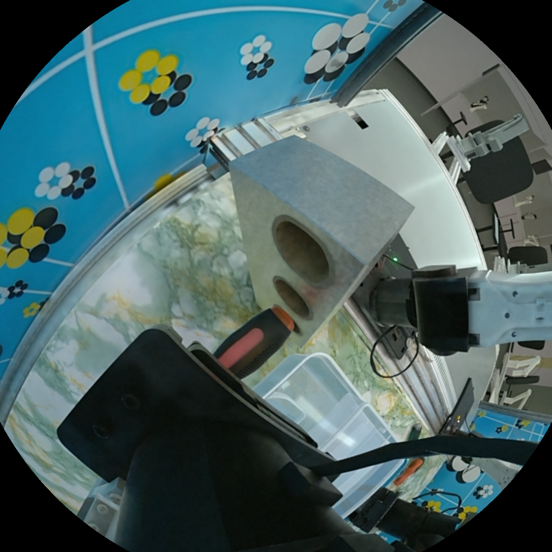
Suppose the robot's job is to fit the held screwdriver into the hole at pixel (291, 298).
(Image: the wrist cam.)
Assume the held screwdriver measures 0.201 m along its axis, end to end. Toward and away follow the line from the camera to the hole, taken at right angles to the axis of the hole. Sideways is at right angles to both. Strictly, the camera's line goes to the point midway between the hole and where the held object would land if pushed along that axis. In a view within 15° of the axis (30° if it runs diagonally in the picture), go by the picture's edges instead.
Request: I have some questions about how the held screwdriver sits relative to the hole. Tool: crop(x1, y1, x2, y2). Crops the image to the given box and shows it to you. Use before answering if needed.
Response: crop(190, 260, 310, 380)
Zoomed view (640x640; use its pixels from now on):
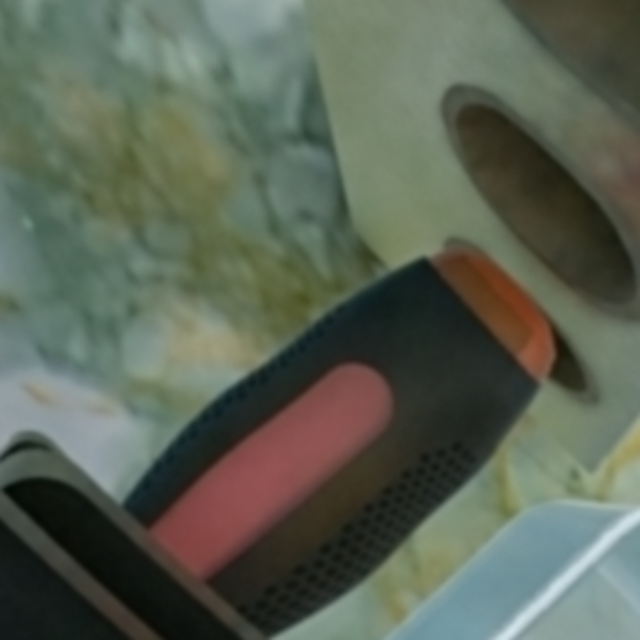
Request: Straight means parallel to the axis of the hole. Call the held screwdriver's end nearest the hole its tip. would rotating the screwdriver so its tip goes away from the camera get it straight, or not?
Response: yes
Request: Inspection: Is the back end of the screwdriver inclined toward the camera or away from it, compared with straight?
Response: The back end is inclined 12.3° away from the camera.
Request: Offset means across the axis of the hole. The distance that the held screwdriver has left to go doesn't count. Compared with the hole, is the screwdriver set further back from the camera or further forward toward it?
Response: Further back
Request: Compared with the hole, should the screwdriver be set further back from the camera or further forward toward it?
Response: Further forward
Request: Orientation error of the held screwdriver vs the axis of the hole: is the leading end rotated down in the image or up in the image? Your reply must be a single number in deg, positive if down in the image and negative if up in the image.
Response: -0.1
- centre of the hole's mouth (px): (543, 207)
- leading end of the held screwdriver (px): (521, 287)
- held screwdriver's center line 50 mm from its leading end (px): (232, 537)
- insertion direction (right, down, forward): [0.73, -0.60, 0.31]
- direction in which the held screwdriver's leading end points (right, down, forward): [0.75, -0.66, 0.11]
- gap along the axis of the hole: 3.5 mm
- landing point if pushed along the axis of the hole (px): (541, 269)
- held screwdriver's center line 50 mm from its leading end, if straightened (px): (220, 548)
